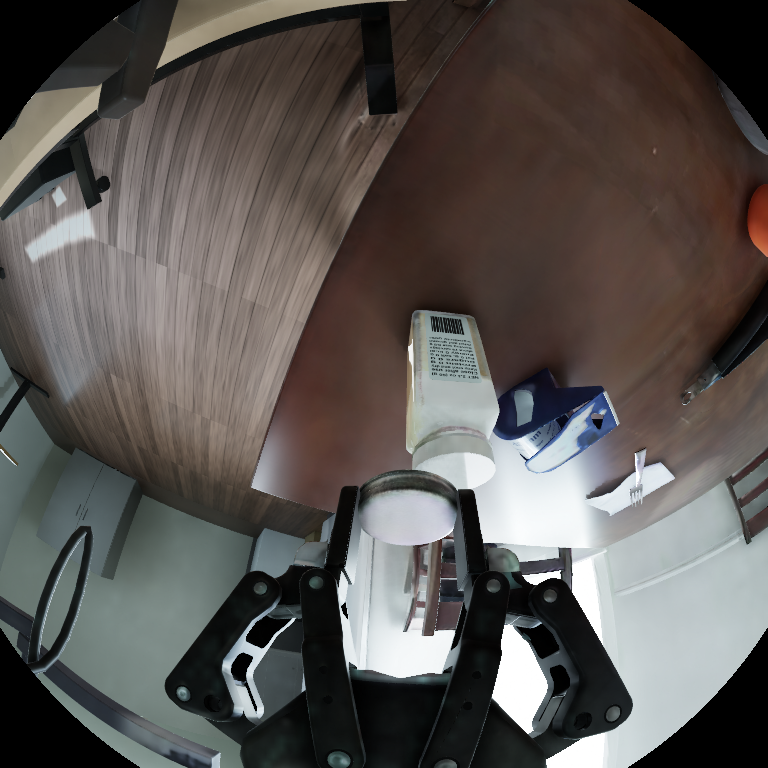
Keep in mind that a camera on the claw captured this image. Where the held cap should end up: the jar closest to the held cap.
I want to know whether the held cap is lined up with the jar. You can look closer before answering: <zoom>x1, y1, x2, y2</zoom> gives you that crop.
<zoom>260, 350, 580, 670</zoom>
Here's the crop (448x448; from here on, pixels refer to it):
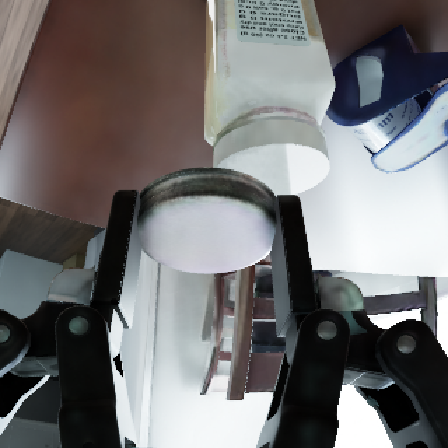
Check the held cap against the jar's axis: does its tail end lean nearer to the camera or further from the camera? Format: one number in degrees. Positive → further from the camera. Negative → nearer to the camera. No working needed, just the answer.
-13.0
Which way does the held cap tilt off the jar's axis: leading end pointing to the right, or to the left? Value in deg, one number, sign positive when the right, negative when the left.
-0.4
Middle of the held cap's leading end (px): (207, 213)
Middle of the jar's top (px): (271, 174)
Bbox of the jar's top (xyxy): [212, 143, 329, 199]
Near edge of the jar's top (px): (274, 143)
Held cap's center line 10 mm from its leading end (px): (206, 239)
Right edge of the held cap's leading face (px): (279, 209)
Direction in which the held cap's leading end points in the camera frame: [0.08, -0.53, 0.84]
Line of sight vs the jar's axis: 62.3°
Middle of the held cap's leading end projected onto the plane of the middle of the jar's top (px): (207, 175)
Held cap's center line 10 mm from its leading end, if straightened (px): (206, 242)
